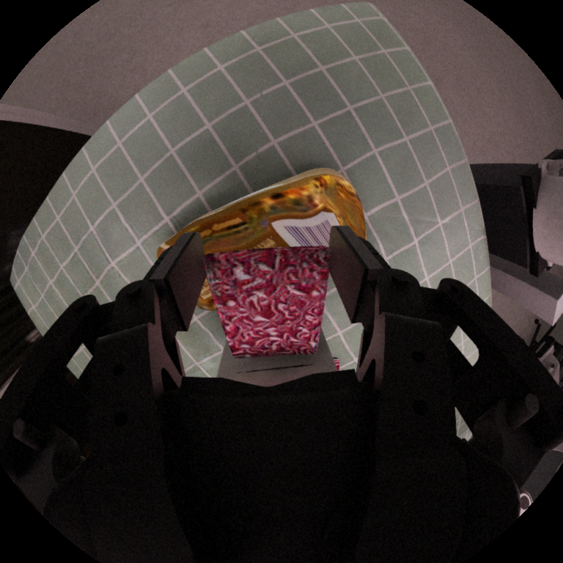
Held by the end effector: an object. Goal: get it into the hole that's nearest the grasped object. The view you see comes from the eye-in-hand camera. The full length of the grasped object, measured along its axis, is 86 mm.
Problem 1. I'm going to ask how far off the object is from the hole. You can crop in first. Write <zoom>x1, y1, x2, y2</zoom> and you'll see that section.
<zoom>180, 210, 370, 400</zoom>
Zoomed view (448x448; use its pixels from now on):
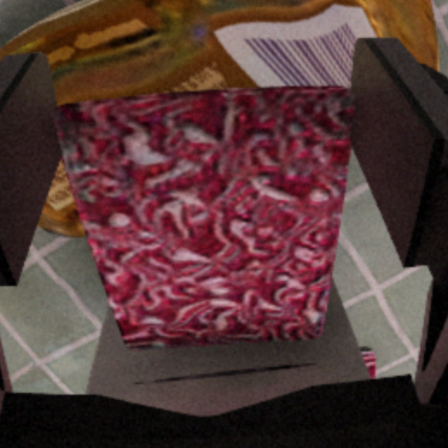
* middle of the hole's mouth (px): (227, 373)
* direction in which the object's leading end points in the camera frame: [0.03, 0.75, 0.66]
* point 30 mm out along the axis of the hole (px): (214, 293)
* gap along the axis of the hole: 11.3 mm
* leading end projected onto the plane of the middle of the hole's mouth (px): (228, 373)
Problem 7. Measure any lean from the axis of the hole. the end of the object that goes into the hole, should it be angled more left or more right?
right
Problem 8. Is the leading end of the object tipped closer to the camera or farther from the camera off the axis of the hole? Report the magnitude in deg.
20.7° farther
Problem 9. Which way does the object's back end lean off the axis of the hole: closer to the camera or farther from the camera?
closer
